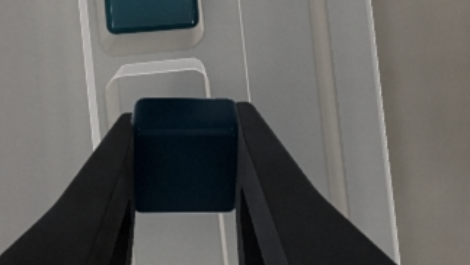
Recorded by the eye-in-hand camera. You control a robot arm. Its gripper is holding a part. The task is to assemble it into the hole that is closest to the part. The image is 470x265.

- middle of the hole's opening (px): (160, 128)
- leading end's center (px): (185, 136)
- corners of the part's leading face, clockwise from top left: (134, 93), (237, 93), (232, 176), (135, 176)
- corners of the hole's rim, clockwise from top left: (102, 78), (208, 67), (219, 179), (113, 189)
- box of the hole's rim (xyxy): [102, 67, 219, 189]
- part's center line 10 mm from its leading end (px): (185, 175)
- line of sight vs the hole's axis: 23°
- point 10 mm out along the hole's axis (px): (157, 150)
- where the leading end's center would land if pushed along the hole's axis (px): (185, 127)
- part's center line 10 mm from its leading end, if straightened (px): (184, 159)

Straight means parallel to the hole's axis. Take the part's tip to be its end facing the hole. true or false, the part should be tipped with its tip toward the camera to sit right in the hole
false

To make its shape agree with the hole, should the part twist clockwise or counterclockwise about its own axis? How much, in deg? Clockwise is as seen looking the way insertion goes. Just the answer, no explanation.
7° counterclockwise

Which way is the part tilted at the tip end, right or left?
Left

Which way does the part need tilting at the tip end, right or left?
Right

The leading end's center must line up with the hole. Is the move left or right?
left

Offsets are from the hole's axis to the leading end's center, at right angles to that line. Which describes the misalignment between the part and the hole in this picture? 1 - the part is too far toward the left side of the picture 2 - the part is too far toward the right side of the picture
2

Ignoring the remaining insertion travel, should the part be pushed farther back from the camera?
Yes.

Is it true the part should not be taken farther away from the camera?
No
